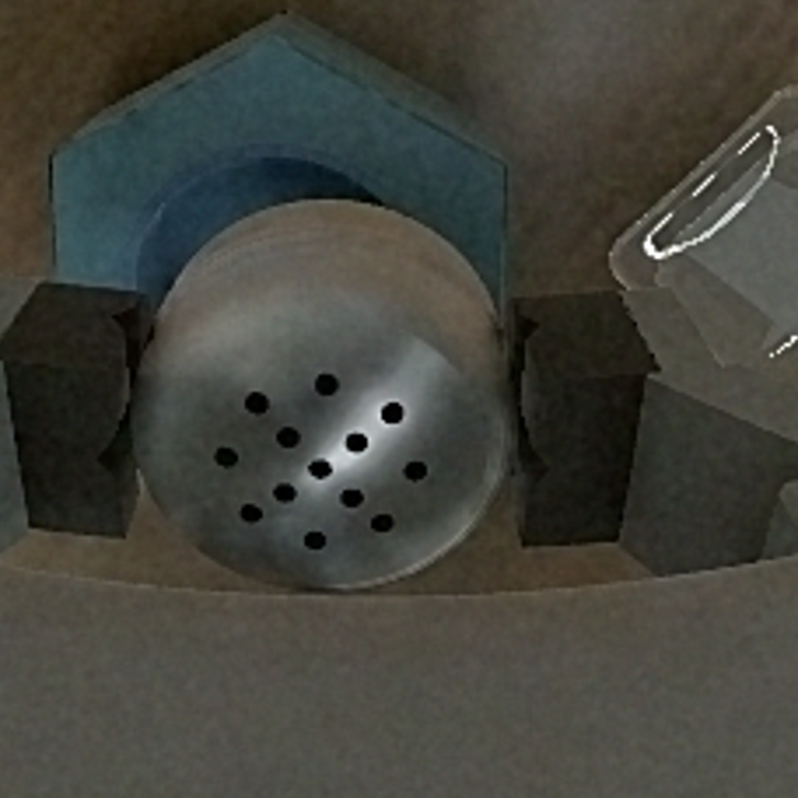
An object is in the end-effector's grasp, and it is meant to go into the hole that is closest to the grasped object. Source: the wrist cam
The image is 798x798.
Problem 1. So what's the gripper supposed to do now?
Swing the object's rear end 4° further from the camera, pivoting on its leading end. Move the object 6.5 mm to the left and 3.3 mm further from the camera. Then push it straight in.
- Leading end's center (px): [329, 361]
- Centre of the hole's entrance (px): [275, 289]
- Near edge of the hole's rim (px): [291, 157]
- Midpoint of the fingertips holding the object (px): [327, 355]
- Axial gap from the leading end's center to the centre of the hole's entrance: 24.7 mm
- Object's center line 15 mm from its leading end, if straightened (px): [325, 437]
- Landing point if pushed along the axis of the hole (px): [333, 271]
